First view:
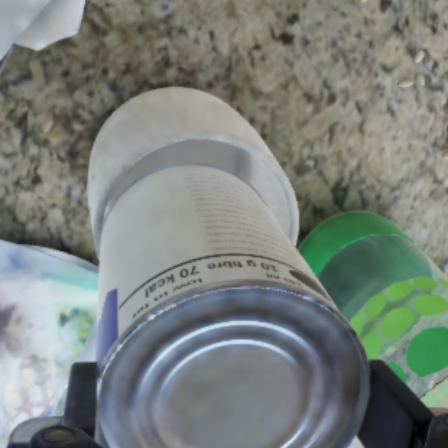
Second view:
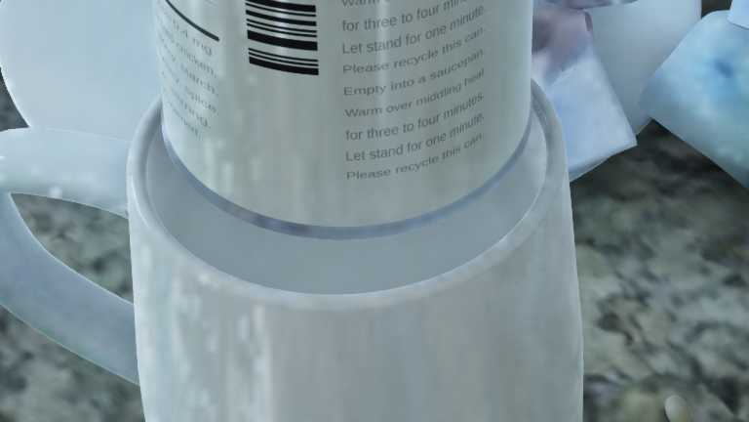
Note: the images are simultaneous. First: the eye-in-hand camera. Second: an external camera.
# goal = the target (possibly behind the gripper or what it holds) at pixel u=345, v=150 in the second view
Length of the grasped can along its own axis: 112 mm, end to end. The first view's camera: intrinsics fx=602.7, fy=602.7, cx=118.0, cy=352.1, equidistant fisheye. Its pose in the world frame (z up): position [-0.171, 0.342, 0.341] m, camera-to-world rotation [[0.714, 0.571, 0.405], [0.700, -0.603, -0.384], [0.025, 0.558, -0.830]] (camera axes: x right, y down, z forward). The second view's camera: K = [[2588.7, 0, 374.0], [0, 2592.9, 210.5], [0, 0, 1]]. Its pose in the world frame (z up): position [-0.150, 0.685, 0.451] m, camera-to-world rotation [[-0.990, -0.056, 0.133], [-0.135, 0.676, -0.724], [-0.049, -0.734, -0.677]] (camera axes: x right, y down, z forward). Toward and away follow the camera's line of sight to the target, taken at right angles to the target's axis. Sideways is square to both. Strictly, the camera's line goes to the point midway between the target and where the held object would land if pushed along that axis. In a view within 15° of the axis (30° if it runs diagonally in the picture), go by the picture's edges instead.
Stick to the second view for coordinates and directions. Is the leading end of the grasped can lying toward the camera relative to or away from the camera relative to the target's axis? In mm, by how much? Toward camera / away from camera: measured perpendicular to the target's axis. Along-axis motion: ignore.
7 mm away
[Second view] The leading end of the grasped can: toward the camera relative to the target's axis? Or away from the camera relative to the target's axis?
away
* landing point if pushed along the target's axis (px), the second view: (348, 126)
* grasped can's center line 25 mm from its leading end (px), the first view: (195, 273)
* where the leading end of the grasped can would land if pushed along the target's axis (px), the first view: (187, 244)
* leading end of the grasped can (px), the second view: (347, 112)
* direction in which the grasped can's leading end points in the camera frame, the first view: [-0.01, -0.53, 0.85]
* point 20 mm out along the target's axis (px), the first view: (206, 252)
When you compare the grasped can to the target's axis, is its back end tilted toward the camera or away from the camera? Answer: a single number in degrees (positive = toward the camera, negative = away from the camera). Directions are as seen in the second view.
1
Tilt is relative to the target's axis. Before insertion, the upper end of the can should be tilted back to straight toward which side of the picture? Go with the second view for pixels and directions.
Left
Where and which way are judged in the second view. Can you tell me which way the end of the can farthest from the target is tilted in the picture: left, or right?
Right
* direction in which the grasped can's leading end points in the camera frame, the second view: [0.02, 0.72, 0.69]
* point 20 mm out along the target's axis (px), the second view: (339, 73)
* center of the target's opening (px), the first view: (199, 232)
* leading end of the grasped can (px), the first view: (188, 248)
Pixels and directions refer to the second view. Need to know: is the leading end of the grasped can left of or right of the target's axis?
right
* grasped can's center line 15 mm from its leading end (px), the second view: (345, 55)
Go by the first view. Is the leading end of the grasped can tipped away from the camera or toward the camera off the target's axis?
away
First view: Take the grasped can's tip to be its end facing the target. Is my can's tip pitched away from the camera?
Yes.
